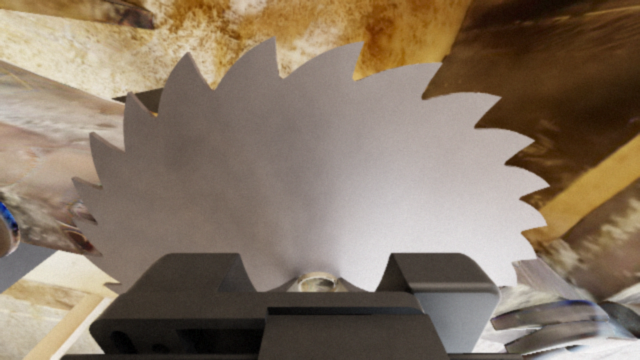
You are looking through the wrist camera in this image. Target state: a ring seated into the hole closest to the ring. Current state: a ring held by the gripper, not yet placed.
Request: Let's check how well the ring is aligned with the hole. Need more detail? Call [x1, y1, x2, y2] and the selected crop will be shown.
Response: [270, 230, 370, 330]
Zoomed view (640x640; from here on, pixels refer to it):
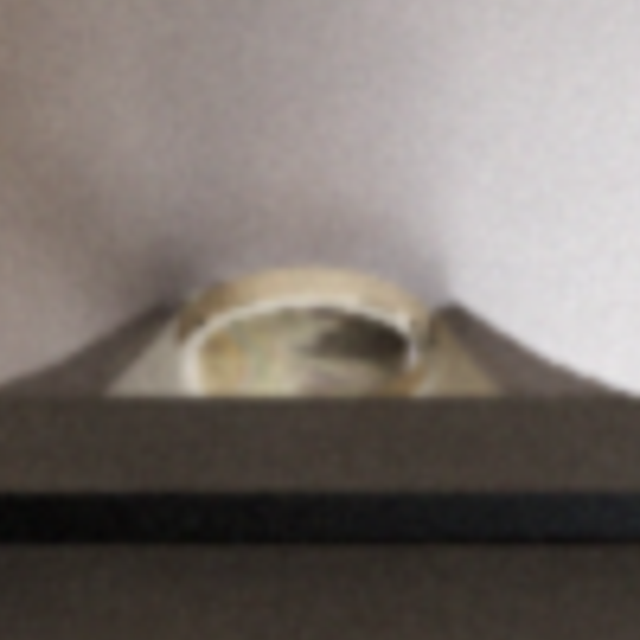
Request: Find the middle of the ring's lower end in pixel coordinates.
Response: (307, 343)
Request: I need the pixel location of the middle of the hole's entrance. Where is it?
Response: (279, 356)
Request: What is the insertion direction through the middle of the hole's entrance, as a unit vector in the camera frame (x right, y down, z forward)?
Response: [-0.01, -0.51, 0.86]
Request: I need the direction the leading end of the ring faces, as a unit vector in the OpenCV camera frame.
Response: [0.00, -0.56, 0.83]
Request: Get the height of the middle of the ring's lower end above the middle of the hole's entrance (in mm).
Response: 2 mm
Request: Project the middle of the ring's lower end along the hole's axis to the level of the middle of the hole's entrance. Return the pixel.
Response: (307, 330)
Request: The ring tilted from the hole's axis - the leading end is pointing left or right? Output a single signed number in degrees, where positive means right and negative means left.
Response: 1
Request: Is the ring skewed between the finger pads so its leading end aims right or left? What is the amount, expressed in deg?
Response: Unclear from this view: probably between 31 deg left and 19 deg right. A closer look or another angle would help.
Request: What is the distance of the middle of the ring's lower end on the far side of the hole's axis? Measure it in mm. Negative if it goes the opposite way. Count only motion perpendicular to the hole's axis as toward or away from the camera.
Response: -5
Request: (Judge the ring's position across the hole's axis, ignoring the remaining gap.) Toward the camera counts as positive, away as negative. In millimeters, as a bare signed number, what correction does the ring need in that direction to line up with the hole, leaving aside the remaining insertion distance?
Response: -5
